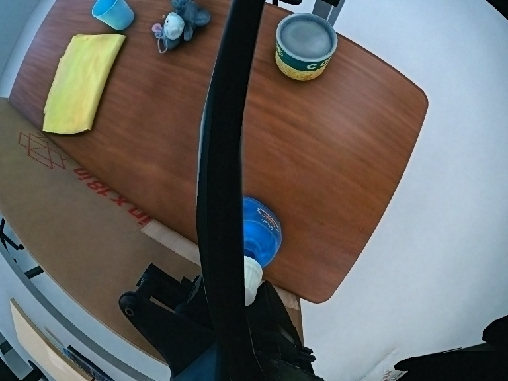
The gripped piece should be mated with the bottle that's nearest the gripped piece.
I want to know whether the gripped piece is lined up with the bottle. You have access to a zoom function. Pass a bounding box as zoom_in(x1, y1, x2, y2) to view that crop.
zoom_in(200, 210, 300, 310)
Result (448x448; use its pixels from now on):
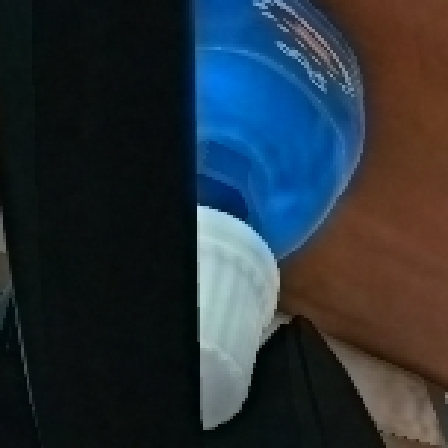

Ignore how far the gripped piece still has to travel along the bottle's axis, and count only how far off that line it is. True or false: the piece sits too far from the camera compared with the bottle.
False

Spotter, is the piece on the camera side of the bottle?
Yes

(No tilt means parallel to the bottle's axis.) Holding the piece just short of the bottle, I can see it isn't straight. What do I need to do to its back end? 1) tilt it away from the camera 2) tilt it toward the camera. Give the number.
2
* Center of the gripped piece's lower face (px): (191, 269)
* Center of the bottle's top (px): (200, 221)
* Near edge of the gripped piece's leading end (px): (208, 203)
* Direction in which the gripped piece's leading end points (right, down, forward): [0.09, -0.36, 0.93]
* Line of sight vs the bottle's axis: 24°
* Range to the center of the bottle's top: 17.0 cm
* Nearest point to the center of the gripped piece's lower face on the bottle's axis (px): (186, 280)
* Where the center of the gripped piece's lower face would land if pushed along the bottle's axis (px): (205, 212)
